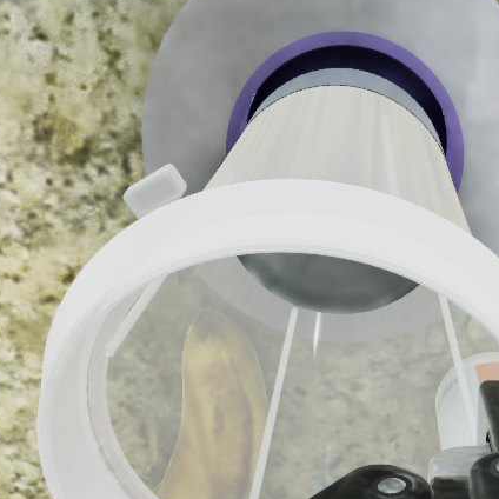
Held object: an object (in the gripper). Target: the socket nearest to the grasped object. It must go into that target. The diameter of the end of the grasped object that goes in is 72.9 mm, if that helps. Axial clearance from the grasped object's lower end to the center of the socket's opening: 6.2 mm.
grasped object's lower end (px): x=342, y=174
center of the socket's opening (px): x=345, y=161
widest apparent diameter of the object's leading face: 206 px
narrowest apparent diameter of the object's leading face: 198 px
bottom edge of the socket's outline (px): x=347, y=263
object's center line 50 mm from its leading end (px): x=334, y=235
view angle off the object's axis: 21°
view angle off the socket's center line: 14°
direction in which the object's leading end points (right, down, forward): [0.01, -0.60, 0.80]
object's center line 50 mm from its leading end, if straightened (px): x=338, y=220
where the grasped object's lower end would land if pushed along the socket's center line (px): x=342, y=170
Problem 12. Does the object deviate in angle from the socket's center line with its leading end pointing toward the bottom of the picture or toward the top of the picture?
up
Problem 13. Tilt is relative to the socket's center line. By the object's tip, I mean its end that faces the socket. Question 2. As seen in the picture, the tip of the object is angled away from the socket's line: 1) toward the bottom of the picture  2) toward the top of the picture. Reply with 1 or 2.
2
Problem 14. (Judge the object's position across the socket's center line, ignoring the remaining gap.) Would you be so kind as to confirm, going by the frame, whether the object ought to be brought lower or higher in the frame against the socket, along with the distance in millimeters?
Higher, 2.9 mm
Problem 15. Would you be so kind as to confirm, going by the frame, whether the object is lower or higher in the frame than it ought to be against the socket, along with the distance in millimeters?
Lower, 2.9 mm
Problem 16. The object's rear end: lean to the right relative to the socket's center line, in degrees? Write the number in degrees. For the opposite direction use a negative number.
-1
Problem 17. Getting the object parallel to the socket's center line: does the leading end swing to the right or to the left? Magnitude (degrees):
left, 1°
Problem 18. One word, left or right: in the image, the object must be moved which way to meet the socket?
right
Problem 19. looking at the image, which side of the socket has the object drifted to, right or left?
left
